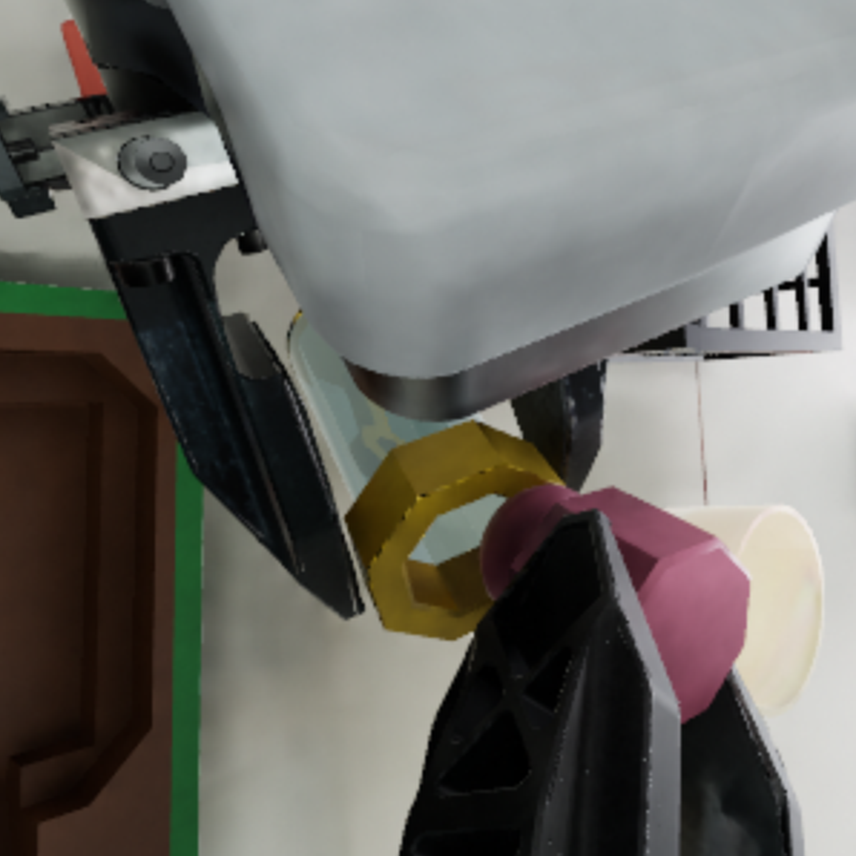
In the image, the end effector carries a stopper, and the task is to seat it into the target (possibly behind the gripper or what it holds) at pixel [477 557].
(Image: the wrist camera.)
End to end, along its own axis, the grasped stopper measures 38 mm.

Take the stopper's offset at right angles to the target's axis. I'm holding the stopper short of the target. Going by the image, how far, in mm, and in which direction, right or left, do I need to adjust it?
8 mm, left
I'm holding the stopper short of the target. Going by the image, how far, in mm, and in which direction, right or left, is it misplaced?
8 mm, right
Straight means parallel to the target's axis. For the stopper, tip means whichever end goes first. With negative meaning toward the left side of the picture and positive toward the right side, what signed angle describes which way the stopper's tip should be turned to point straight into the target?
+15°
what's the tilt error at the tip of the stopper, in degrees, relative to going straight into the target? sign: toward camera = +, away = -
-8°
